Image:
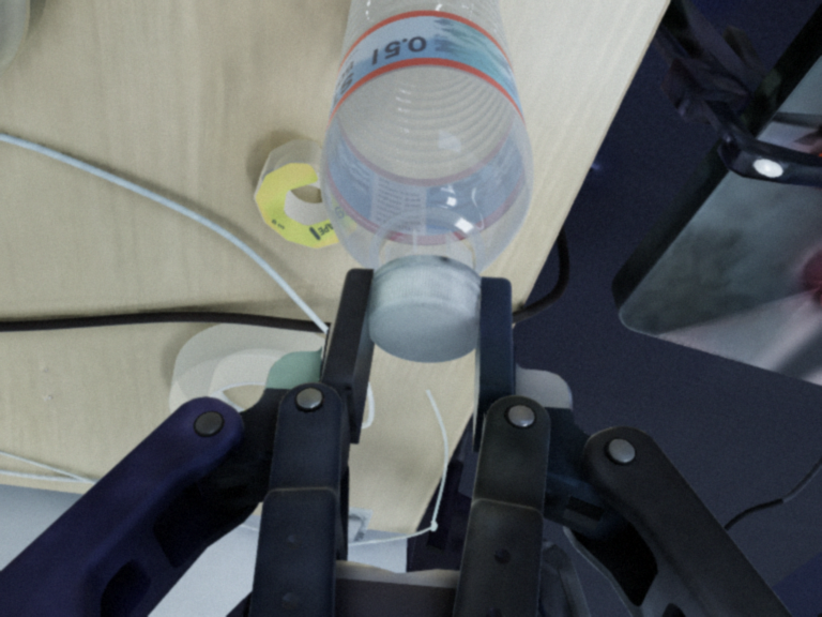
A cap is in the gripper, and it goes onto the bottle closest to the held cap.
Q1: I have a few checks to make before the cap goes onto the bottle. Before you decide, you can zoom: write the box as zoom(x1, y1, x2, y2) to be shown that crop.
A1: zoom(290, 210, 490, 410)
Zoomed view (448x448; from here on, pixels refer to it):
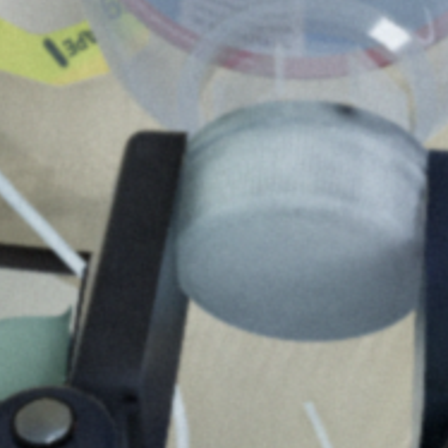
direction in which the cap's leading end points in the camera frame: [0.08, -0.81, 0.58]
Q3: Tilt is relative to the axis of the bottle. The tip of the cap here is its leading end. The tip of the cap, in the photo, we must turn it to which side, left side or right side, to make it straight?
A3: left
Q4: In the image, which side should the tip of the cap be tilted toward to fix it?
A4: Left
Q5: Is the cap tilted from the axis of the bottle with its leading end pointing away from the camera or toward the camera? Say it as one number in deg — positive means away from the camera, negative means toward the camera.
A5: -10
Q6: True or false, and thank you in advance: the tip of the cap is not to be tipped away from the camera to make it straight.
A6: False
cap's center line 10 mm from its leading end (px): [302, 259]
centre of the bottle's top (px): [307, 166]
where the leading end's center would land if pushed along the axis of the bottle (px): [307, 155]
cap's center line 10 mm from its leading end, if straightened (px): [308, 248]
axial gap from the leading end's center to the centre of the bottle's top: 4.7 mm
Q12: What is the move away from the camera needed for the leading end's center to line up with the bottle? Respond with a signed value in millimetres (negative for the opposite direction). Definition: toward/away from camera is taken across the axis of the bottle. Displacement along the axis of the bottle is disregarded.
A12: 1.7
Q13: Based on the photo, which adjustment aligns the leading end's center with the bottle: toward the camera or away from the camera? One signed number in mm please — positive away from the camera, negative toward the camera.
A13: 1.7
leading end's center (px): [308, 183]
